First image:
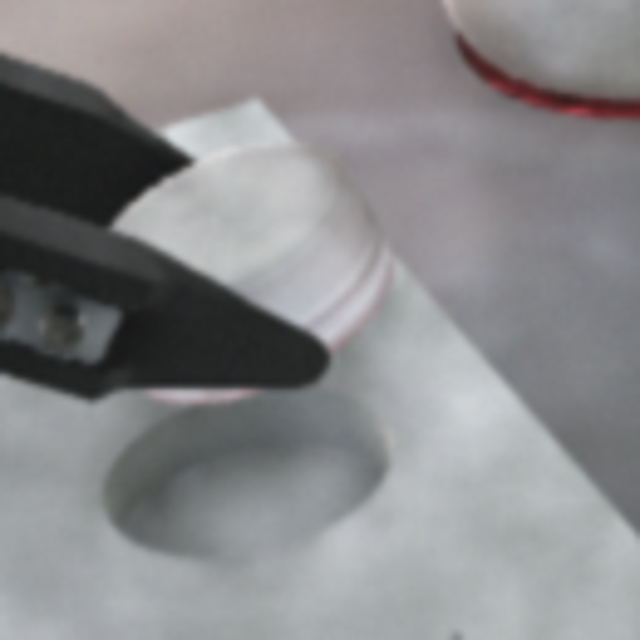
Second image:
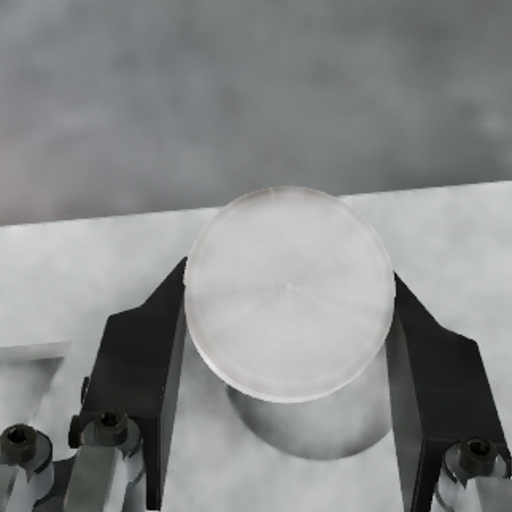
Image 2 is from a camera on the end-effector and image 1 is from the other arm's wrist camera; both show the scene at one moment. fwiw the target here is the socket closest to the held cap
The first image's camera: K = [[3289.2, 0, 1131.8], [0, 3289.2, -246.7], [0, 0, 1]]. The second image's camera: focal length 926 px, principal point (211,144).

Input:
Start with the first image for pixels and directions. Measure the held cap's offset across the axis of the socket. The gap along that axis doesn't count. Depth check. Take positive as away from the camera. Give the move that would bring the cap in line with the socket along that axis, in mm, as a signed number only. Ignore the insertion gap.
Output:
-10

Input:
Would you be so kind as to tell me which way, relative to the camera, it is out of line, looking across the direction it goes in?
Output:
Away from the camera

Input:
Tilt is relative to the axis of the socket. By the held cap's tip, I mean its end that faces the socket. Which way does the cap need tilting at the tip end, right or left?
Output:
Left

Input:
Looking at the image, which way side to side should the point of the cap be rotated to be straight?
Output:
Left

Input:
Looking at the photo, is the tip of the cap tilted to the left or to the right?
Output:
To the right.

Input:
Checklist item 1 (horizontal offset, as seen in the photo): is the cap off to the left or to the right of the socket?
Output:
Right

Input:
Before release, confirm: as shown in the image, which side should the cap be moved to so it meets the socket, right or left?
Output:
Left

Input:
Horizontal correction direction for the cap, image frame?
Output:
left
